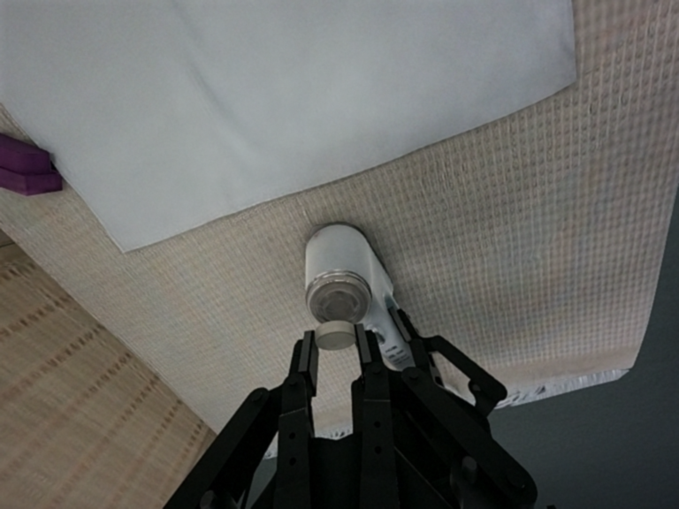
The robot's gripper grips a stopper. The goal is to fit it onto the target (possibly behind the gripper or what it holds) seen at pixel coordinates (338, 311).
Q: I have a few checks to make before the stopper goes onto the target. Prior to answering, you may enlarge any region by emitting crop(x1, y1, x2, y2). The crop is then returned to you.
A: crop(280, 270, 380, 370)
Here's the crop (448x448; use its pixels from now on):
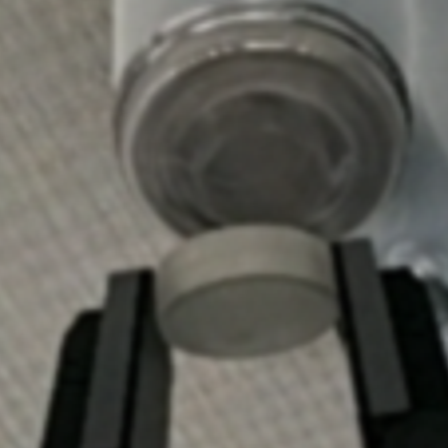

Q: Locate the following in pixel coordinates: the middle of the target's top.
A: (262, 182)

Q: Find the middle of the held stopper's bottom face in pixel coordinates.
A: (245, 272)

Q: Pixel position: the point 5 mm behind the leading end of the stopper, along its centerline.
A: (248, 301)

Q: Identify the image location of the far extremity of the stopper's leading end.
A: (242, 314)

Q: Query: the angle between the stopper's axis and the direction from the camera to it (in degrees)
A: 63°

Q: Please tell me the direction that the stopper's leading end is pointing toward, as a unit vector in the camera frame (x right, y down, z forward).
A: [-0.10, -0.69, 0.72]

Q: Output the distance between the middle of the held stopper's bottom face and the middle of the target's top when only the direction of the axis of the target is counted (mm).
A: 12.6 mm

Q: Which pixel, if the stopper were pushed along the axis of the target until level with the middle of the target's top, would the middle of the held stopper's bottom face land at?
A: (246, 221)

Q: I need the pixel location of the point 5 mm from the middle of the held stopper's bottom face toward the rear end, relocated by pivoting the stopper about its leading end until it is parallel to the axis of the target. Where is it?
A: (245, 295)

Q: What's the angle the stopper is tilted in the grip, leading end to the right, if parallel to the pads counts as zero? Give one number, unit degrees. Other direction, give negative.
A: 0

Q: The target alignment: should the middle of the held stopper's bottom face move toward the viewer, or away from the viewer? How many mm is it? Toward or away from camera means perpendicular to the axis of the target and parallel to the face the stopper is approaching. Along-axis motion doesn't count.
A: toward, 8.6 mm

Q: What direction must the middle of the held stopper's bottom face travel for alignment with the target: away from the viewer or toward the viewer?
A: toward

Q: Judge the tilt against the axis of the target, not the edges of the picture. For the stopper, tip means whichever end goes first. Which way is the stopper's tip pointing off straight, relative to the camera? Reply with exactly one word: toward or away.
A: toward

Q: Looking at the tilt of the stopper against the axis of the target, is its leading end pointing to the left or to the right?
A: left

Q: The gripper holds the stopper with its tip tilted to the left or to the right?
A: The tip is tilted to the left.

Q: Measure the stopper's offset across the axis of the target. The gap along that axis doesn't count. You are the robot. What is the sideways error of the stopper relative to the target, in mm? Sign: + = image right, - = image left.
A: -2.6 mm

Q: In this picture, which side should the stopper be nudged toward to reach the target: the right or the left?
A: It should be nudged toward the right.
